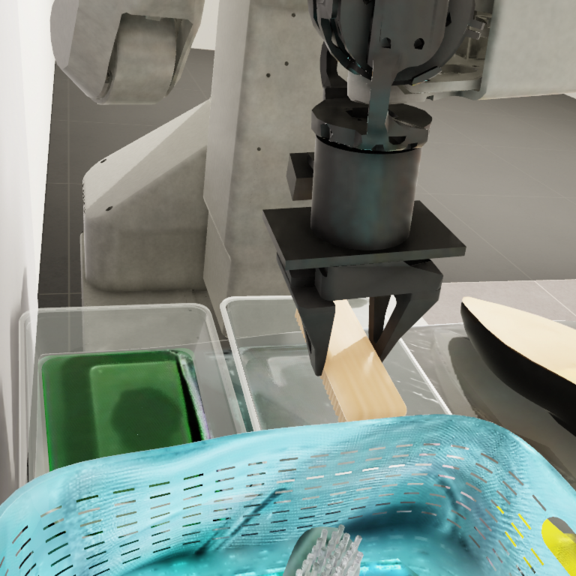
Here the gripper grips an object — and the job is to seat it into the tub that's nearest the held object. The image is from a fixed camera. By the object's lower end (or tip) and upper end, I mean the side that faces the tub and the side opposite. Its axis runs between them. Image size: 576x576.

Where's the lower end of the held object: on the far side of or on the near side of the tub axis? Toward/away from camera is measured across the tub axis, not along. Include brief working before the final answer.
Lower end at (339, 370), tub at (333, 367)
Gap along the axis ≈ 2.6 mm
Pushed straight in, it lands at (339, 373)
Its miss has a component of 4.6 px to the near side
Scale that way ≈ 0.88 px/mm
Offset = 4.6 / 0.88 = 5.2 mm
Final answer: Near side
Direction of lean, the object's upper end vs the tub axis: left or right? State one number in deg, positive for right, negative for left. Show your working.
Lower end at (339, 370)
20 mm back along its center line: (346, 347)
If it were straight, that would be at (345, 347)
The difference has a component of 0.7 px right
At about 1.51 px/mm, that's 0.7 / 1.51 = 0.5 mm
Its upper end leans asin(0.5 / 20) = 1° that way, so its lower end points left
Final answer: 1
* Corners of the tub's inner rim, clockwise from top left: (222, 296), (371, 296), (479, 460), (274, 478)
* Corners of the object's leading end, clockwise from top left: (294, 315), (334, 315), (398, 440), (347, 443)
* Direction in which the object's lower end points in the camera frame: [-0.17, 0.85, 0.51]
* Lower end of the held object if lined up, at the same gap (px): (334, 364)
